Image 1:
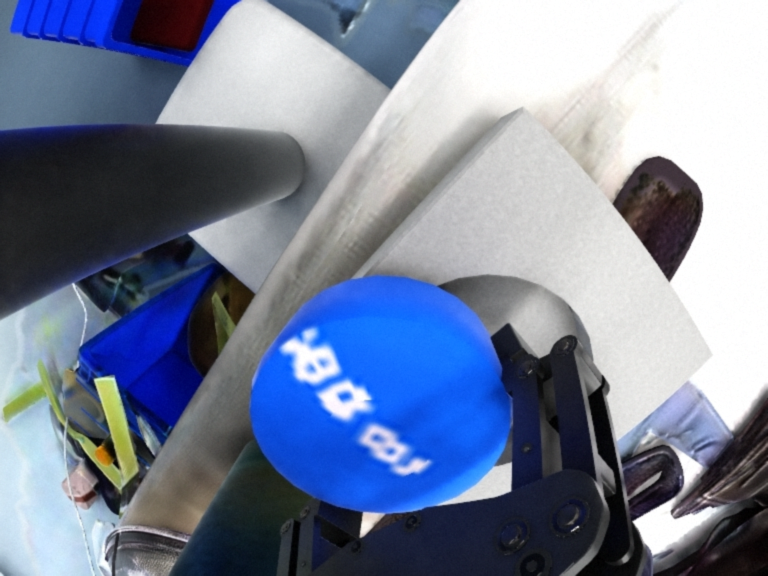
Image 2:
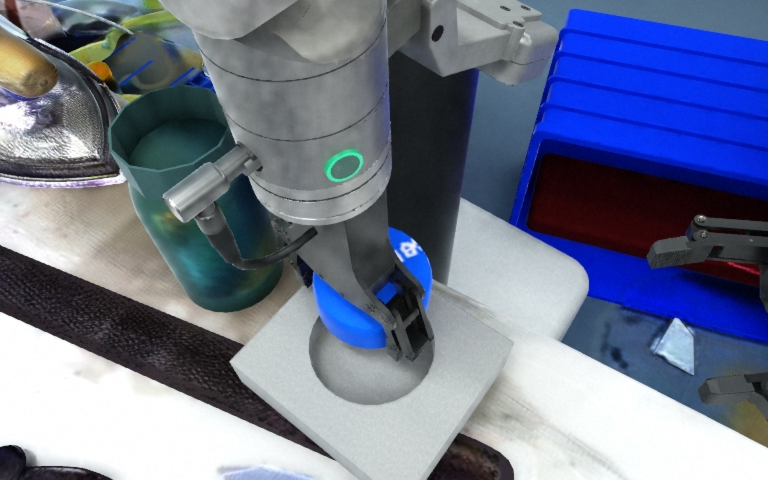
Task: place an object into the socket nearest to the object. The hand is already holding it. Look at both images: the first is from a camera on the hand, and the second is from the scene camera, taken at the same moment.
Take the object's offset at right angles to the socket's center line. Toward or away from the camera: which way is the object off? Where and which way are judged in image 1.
Toward the camera

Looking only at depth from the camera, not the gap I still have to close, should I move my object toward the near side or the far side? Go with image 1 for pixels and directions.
Toward the far side.

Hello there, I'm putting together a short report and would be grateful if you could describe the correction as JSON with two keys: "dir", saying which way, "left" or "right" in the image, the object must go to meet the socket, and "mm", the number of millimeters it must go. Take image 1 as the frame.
{"dir": "right", "mm": 32.2}

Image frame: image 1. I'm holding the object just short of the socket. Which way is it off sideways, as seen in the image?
Left.

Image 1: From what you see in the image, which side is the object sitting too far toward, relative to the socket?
The left

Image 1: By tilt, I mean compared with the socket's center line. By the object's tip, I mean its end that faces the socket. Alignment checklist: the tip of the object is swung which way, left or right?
left
